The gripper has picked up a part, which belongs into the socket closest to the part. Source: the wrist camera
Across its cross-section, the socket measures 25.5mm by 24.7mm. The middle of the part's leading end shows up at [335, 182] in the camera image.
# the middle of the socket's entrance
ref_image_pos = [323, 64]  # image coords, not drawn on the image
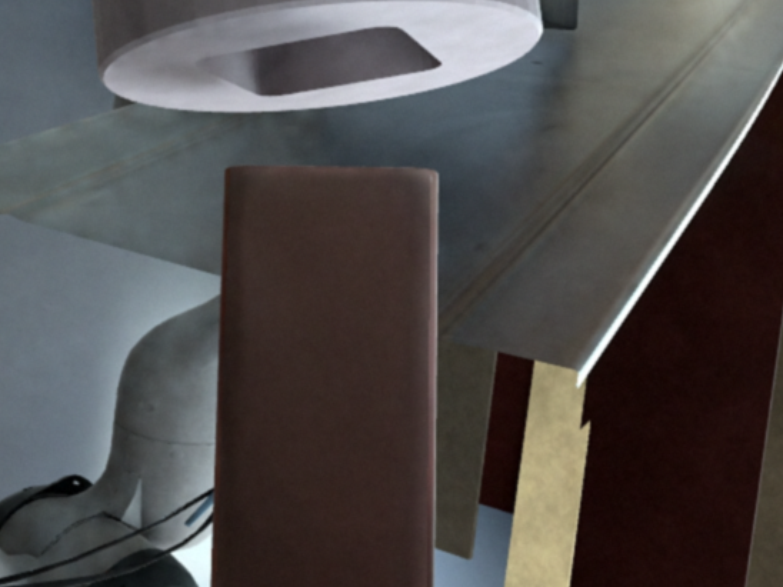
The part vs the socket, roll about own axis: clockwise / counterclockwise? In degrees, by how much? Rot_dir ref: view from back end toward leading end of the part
Clockwise, 15°
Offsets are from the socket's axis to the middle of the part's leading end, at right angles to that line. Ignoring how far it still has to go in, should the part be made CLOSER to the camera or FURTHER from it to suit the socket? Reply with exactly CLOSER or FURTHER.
CLOSER
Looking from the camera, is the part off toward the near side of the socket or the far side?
Far side
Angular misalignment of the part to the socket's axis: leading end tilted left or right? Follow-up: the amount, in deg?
Right, 7°
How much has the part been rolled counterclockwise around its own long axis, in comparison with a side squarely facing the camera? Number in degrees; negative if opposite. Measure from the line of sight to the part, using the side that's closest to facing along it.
3
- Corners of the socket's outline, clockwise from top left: [184, 61], [395, 23], [446, 67], [264, 98]
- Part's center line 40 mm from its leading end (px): [327, 527]
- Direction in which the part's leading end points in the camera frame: [0.01, -0.99, 0.15]
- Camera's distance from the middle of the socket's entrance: 15.6 cm
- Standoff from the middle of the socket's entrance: 0.014 m
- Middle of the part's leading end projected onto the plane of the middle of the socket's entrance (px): [322, 67]
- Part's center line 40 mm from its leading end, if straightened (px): [372, 524]
